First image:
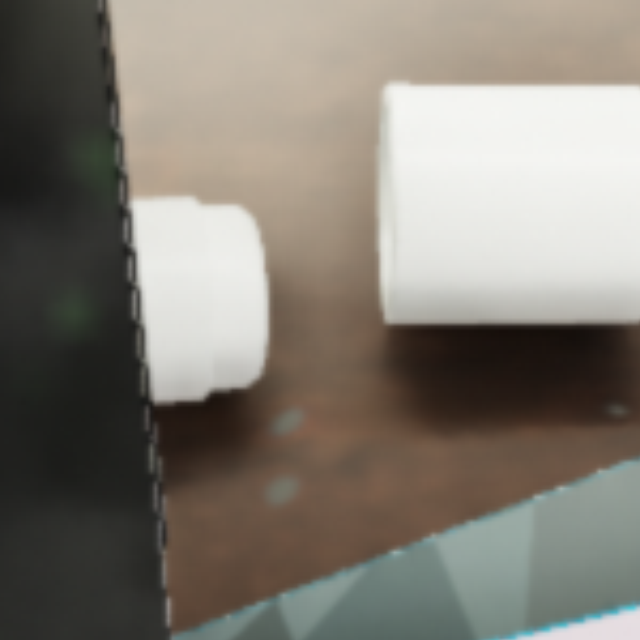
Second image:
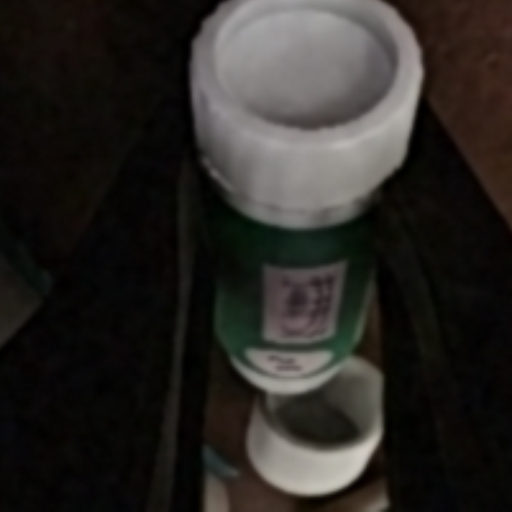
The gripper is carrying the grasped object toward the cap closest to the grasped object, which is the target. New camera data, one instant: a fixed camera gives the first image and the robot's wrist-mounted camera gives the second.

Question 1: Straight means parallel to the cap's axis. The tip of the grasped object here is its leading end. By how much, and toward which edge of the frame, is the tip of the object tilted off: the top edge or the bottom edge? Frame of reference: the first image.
3° toward the top edge
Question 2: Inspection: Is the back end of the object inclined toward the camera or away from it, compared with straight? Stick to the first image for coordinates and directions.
The back end is inclined 10° toward the camera.
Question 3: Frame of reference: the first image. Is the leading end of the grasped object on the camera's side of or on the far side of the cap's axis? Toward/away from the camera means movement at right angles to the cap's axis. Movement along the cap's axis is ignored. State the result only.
far side
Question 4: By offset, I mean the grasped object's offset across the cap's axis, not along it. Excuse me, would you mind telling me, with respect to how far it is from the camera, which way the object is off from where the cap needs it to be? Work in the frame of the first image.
Too far from the camera
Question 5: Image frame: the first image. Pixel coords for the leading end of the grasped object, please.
[251, 295]
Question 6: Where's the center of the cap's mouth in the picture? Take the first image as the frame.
[385, 204]
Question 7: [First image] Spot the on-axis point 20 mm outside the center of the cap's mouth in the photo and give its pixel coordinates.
[137, 205]
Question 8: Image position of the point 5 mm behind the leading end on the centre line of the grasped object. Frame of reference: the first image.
[190, 299]
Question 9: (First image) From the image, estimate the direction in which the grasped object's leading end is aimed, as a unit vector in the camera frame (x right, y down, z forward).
[0.97, -0.05, 0.25]
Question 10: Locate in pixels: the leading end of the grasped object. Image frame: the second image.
[286, 348]
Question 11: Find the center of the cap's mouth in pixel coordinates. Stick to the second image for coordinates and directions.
[325, 398]
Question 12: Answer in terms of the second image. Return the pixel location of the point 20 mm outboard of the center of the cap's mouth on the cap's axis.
[346, 340]
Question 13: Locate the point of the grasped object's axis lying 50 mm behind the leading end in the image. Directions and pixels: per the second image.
[297, 196]
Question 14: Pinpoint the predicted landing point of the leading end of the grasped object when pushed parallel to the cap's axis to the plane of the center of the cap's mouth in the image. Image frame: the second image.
[278, 379]
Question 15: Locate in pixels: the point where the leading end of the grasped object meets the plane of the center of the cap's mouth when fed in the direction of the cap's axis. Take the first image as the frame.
[384, 295]
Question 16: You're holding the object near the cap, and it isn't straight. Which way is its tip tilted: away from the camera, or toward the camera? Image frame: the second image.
away
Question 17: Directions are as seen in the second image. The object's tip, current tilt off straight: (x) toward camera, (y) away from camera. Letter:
y
